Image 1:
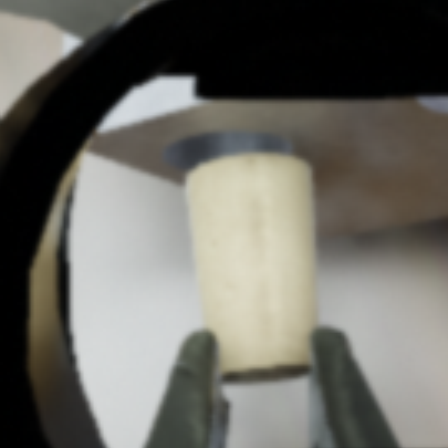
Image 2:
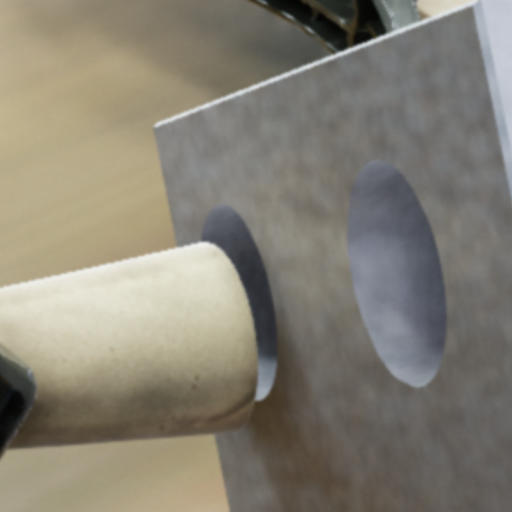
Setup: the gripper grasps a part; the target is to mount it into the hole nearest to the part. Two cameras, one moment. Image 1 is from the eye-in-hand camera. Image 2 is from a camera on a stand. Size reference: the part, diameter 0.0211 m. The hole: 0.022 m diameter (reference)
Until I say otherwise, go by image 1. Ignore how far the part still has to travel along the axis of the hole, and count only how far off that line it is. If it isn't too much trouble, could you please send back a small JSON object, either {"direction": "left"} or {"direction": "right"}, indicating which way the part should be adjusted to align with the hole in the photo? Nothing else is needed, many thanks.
{"direction": "left"}
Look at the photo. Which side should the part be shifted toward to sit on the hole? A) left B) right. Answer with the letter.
A
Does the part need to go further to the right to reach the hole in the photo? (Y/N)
N
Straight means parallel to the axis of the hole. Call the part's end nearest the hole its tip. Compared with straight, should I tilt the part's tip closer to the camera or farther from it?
Closer to the camera.
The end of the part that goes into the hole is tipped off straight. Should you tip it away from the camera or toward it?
toward
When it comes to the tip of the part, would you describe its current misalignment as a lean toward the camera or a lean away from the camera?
Away
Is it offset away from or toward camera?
Away
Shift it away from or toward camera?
Toward
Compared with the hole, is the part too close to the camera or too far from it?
Too far
